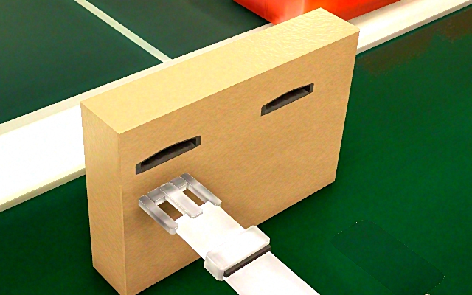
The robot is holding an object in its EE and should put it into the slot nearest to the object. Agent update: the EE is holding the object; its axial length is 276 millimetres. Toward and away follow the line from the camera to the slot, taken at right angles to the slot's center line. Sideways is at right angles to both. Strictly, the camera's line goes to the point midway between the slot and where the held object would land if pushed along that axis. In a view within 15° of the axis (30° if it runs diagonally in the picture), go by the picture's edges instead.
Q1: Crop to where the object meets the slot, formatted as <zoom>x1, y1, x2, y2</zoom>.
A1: <zoom>90, 35, 350, 295</zoom>
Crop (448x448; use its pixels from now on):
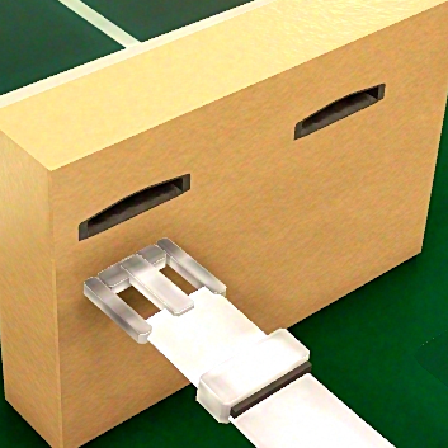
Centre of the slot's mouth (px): (135, 204)
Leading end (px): (123, 259)
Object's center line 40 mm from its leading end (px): (264, 391)
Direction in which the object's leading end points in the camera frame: [-0.65, -0.54, 0.54]
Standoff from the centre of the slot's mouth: 3.5 mm
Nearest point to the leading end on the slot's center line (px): (147, 213)
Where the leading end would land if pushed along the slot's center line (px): (112, 250)

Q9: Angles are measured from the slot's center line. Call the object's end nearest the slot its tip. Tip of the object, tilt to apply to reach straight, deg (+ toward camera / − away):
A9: -3°

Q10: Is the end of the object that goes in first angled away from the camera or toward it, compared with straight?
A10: toward

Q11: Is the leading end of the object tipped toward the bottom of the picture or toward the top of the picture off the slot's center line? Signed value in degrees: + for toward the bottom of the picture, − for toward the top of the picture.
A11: -2
